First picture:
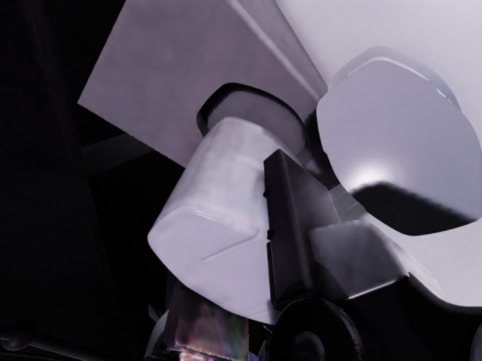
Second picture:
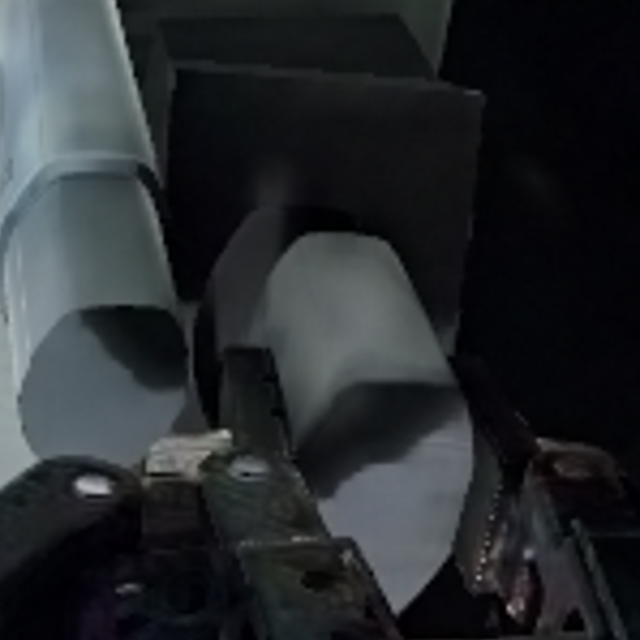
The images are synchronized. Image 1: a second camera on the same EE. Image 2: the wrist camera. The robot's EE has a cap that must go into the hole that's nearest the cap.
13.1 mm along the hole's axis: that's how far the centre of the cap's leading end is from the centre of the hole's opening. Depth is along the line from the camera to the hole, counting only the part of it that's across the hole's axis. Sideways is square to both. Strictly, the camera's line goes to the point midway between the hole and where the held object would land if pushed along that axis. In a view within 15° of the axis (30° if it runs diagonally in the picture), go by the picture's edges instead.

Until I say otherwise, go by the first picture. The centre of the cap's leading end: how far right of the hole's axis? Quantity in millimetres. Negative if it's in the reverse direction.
-2
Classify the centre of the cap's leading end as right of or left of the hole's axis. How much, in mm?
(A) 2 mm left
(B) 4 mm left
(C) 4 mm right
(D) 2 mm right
A
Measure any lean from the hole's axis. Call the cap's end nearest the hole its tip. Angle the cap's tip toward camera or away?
toward
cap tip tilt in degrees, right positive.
9
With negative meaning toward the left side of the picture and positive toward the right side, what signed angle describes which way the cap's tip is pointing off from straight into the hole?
+9°
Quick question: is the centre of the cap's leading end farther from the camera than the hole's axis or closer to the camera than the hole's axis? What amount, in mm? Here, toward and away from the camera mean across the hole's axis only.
4 mm farther
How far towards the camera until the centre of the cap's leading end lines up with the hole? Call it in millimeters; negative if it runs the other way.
4
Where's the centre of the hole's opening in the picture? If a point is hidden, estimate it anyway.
(258, 140)
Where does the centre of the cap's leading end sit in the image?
(257, 169)
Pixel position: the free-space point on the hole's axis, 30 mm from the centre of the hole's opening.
(266, 193)
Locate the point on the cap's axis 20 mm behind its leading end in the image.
(252, 204)
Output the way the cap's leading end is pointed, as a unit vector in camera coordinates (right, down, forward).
[0.14, -0.58, 0.80]
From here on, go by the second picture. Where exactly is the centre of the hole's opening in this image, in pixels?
(290, 341)
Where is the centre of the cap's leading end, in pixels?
(323, 353)
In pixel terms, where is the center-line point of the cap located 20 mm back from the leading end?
(342, 416)
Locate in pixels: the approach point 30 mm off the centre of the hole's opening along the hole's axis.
(312, 398)
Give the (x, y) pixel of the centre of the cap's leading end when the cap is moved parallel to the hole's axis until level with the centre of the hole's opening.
(312, 330)
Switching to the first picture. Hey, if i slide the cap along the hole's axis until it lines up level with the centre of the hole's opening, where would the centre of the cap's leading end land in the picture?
(255, 150)
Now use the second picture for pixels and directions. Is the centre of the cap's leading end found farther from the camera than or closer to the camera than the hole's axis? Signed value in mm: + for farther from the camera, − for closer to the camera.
0
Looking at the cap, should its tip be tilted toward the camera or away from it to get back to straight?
away
